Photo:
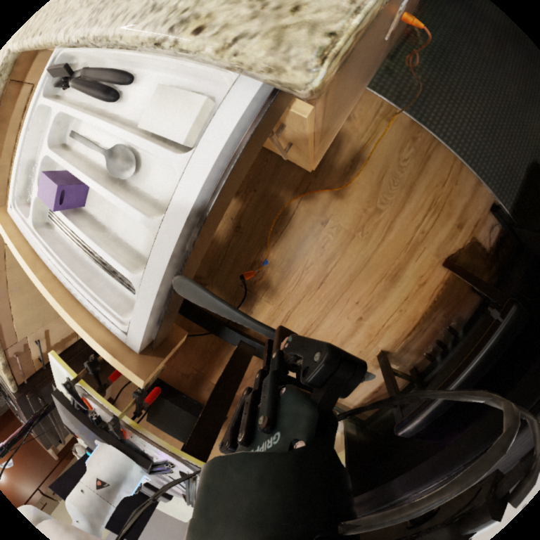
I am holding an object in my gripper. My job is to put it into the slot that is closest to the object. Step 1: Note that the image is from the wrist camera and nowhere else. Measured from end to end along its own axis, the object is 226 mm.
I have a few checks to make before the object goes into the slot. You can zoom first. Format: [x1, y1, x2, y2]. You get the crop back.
[0, 150, 270, 420]
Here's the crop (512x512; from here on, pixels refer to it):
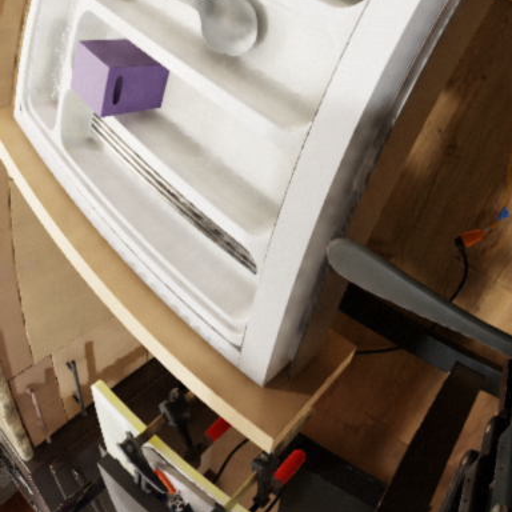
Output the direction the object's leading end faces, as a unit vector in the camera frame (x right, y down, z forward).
[-0.86, -0.50, -0.14]
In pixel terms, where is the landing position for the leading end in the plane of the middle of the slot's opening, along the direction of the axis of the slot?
(109, 77)
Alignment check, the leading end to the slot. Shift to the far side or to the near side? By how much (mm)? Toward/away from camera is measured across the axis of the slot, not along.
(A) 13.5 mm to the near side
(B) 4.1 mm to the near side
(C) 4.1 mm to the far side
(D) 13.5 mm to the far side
D
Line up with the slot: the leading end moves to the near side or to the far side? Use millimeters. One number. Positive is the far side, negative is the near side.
+13.5
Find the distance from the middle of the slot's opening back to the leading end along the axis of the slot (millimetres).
195.9 mm
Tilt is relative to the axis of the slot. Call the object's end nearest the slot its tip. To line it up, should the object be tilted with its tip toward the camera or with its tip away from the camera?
Tilt it 7.7° with its tip away from the camera.
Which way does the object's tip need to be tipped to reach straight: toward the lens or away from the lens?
Away from the lens, by 7.7°.
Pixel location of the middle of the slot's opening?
(117, 90)
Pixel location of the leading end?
(328, 246)
